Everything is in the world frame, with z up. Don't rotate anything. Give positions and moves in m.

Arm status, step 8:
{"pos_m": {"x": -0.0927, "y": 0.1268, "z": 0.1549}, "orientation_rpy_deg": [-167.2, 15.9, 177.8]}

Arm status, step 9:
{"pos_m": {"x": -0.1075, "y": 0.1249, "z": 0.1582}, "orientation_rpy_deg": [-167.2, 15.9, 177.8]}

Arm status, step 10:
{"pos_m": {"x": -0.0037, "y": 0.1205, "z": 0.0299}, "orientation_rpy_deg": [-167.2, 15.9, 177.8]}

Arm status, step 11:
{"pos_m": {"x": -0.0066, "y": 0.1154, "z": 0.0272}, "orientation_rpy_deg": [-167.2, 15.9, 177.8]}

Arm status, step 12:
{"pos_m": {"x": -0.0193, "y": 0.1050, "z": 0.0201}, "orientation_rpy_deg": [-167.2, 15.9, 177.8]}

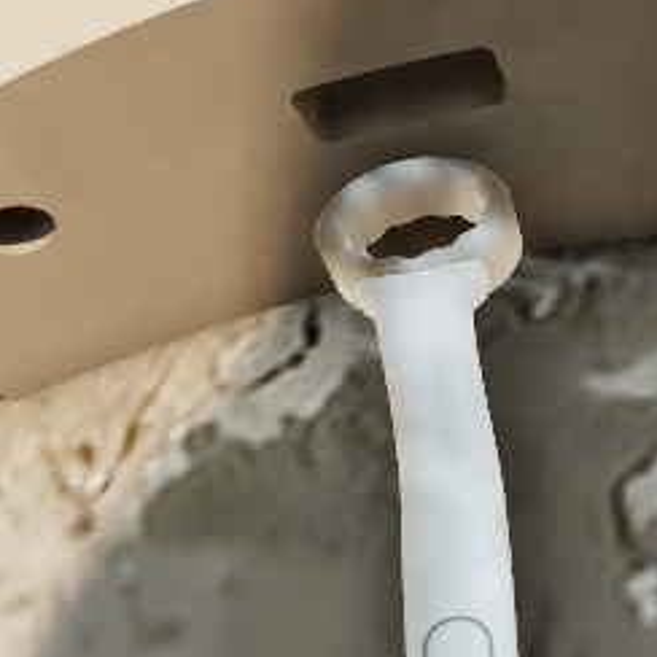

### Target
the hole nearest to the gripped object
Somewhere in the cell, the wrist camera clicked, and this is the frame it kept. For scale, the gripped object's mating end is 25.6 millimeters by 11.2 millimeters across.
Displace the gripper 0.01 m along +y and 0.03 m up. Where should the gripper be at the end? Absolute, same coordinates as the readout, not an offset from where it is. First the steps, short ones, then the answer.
Now at {"x": -0.0193, "y": 0.1050, "z": 0.0201}
Move by {"x": 0.0000, "y": 0.0100, "z": 0.0300}
x: -0.0193 + 0.0000 = -0.0193
y: 0.1050 + 0.0100 = 0.1150
z: 0.0201 + 0.0300 = 0.0501
Answer: {"x": -0.0193, "y": 0.1150, "z": 0.0501}

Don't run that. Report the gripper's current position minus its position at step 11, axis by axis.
{"x": -0.0127, "y": -0.0104, "z": -0.0071}

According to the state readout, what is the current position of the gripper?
{"x": -0.0193, "y": 0.1050, "z": 0.0201}
